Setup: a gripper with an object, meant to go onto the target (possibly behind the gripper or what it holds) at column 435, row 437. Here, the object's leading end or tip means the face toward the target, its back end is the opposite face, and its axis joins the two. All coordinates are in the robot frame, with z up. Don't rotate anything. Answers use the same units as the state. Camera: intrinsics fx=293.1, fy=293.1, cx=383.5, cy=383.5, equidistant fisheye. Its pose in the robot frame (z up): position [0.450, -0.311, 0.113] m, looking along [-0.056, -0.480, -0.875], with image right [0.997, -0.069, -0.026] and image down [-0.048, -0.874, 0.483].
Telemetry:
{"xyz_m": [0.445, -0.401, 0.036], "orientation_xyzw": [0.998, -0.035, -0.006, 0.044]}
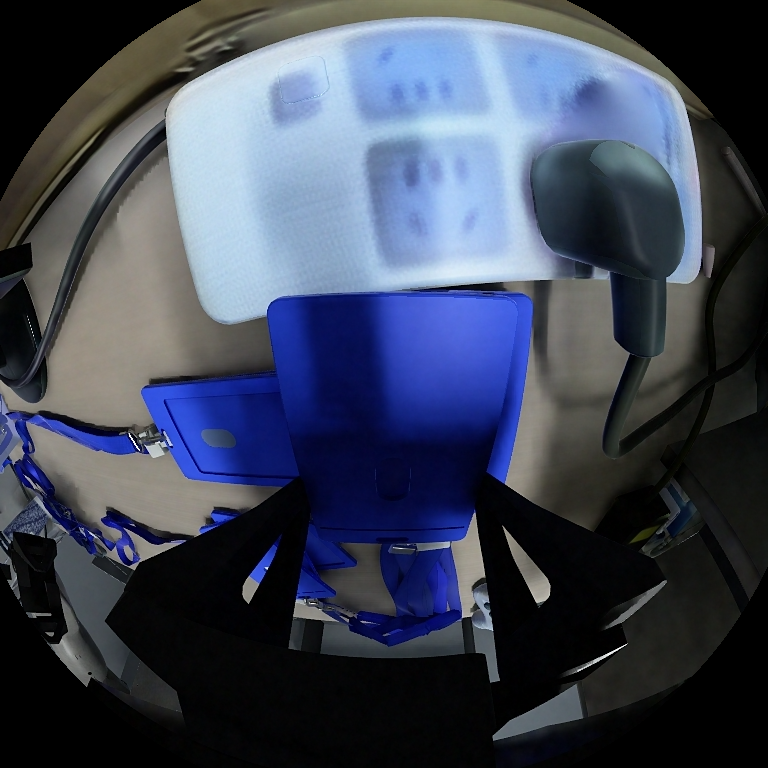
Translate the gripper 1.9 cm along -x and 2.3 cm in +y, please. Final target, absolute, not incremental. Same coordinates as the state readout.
[0.426, -0.378, 0.036]
